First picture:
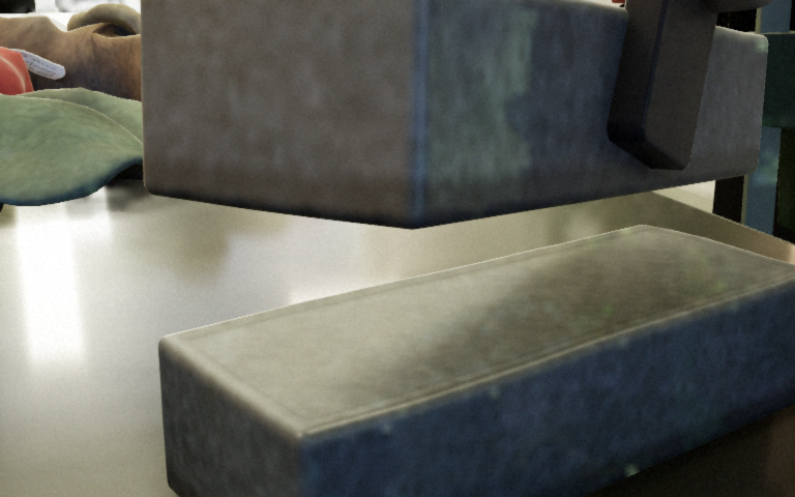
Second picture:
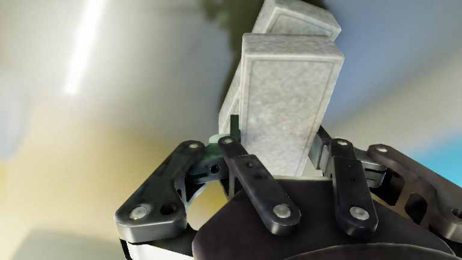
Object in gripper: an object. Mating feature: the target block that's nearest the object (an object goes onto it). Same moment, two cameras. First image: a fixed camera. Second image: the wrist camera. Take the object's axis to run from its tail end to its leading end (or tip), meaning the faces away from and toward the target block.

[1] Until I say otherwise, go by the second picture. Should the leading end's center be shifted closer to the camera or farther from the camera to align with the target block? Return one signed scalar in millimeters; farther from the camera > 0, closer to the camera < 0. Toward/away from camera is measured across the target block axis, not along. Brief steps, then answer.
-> The second picture: leading end at x=270, y=117, target block at x=267, y=93
The first picture: leading end at x=511, y=184, target block at x=520, y=297
Let g be the gap along the axis, d the offset away from the second picture's camera, and s the offset to the right in the second picture
s ≈ -1.2 mm
In the second picture it looks 17.9 mm out along the axis: 0.66 g + 0.75 d = 17.9
In the first picture it looks 20.2 mm out along the axis: 0.95 g - 0.3 d - 0.08 s = 20.2
Solving: g = 22.5 mm, d = 4.1 mm
Final answer: -4.1

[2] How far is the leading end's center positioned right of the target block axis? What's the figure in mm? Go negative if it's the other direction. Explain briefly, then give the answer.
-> Leading end at x=270, y=117, target block at x=267, y=93
Gap along the axis ≈ 22.5 mm
Pushed straight on, it lands at x=267, y=97
Its miss has a component of 1.4 px left
Scale that way ≈ 1.25 px/mm
Offset = 1.4 / 1.25 = 1.1 mm
Final answer: -1.1

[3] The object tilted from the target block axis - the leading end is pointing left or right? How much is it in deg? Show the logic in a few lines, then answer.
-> Leading end at x=270, y=117
20 mm back along its center line: x=273, y=135
If it were straight, that would be at x=274, y=137
The difference has a component of 0.1 px left
At about 1.46 px/mm, that's 0.1 / 1.46 = 0.1 mm
Its tail end leans asin(0.1 / 20) = 0° that way
Final answer: 0 deg

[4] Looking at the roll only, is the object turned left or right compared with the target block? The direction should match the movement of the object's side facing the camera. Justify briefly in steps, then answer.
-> Across its leading end, its midline runs from x=238, y=116 to x=302, y=118
Matched to the target block, that would run from x=240, y=109 to x=299, y=124
So it's rolled about 17° left
Final answer: Left

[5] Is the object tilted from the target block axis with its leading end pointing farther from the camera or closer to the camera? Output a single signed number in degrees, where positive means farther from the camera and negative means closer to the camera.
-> 6

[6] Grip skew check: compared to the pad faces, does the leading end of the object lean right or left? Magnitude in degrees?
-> 0 deg

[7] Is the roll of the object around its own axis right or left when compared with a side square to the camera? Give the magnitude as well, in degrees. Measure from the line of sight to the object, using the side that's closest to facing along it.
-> Right, 15 deg
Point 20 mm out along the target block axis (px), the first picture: x=523, y=193
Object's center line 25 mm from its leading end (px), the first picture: x=517, y=41
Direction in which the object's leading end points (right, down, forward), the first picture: [-0.03, 0.99, 0.16]
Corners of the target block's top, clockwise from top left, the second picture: x=274, y=3, x=345, y=28, x=263, y=144, x=217, y=135
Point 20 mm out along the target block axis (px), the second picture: x=270, y=110
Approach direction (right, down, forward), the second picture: [-0.02, -0.76, 0.66]
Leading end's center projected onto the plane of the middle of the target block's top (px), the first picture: x=509, y=303

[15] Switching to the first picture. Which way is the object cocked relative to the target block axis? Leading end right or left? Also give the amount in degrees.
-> Left, 1 deg
